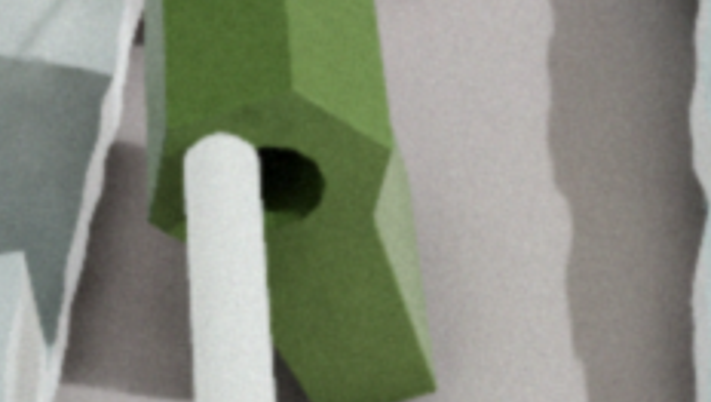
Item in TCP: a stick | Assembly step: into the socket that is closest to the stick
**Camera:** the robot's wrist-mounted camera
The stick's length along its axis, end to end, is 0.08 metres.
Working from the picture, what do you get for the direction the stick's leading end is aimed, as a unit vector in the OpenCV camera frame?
[-0.06, -0.84, 0.53]

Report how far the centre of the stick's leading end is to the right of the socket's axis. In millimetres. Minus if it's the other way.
-4.5

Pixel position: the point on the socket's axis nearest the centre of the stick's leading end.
(270, 192)

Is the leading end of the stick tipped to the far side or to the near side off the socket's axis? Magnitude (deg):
Near side, 13 degrees

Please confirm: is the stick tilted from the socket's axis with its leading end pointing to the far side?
No

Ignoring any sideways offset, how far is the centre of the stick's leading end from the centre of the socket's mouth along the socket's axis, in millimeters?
0.6 mm

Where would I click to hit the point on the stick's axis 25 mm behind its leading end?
(233, 374)

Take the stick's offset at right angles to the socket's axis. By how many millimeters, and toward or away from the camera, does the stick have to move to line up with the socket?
6.4 mm away from the camera.

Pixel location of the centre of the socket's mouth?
(270, 188)

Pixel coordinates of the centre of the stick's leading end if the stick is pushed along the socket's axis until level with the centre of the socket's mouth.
(219, 141)

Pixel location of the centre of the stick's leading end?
(220, 145)
